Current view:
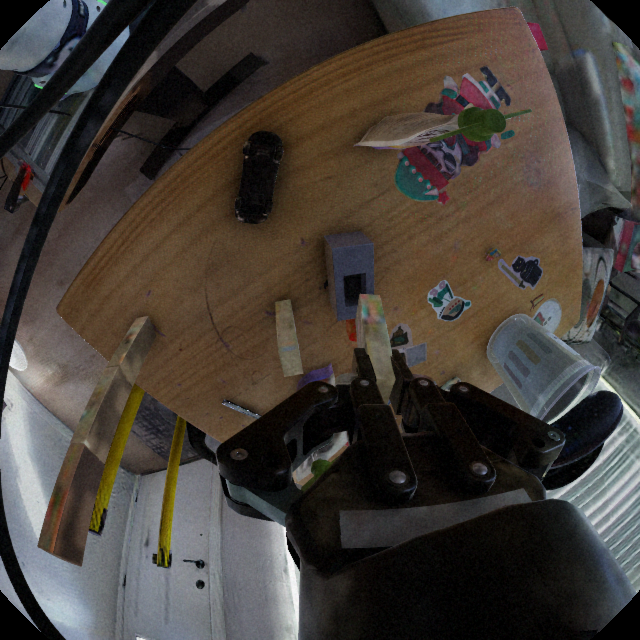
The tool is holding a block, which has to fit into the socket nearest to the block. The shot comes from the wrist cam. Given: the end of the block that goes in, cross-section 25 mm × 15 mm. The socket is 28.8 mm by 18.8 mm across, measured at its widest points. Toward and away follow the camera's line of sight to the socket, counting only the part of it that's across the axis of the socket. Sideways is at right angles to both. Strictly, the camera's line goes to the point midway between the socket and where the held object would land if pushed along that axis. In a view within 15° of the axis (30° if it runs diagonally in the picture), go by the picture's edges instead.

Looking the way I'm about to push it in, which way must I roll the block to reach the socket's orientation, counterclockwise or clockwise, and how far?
Counterclockwise, 8°.
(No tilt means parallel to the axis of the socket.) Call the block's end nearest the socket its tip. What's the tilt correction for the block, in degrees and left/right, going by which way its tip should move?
13° left
